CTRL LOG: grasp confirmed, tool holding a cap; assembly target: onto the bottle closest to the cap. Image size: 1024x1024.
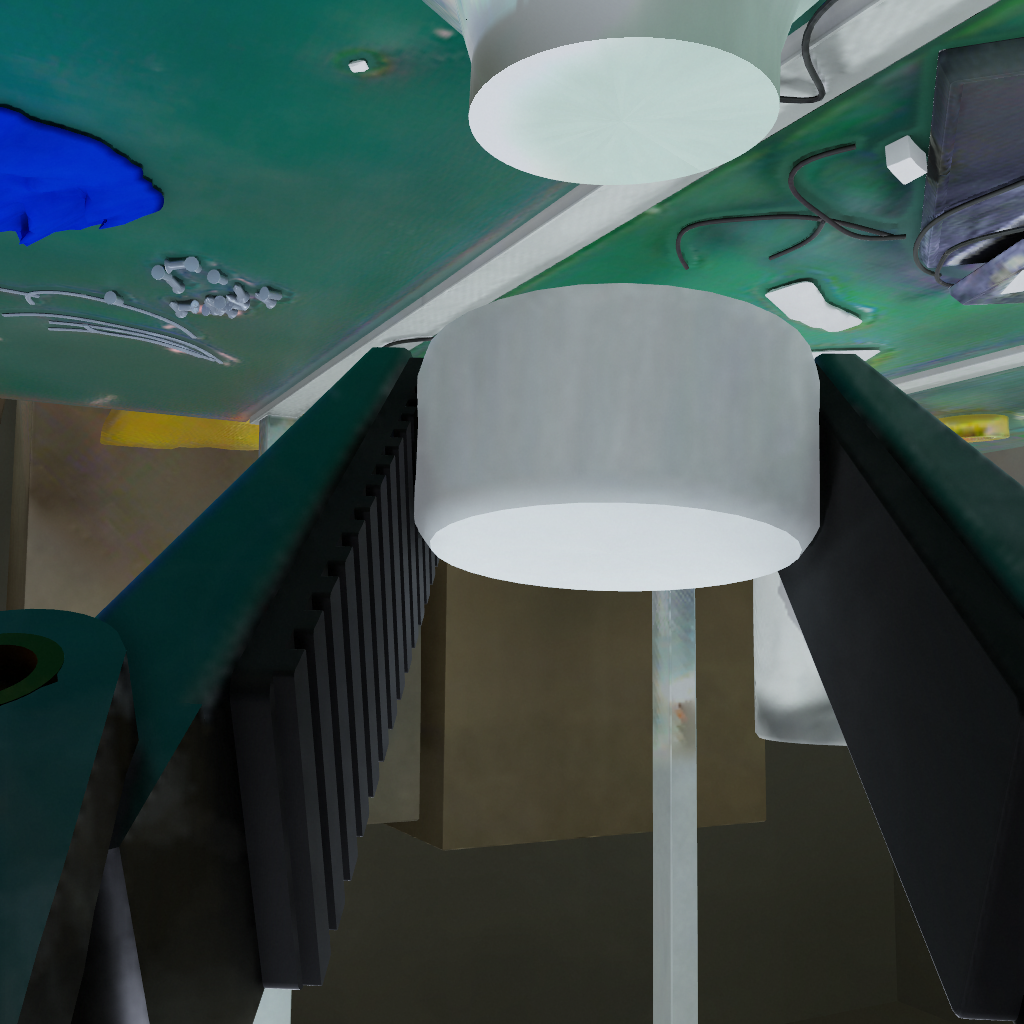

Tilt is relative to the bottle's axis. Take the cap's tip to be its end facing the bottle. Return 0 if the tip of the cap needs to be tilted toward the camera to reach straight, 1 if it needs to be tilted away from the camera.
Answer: 0

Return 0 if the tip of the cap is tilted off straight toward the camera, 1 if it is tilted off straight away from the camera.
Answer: 1

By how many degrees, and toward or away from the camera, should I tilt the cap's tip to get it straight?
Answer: 9 degrees, toward the camera.

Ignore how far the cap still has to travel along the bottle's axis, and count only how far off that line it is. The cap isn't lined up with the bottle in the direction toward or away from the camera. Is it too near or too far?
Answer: Too near

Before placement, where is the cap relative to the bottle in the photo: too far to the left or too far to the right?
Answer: It's too far to the left.

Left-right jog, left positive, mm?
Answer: -1 mm

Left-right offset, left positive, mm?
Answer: 1 mm
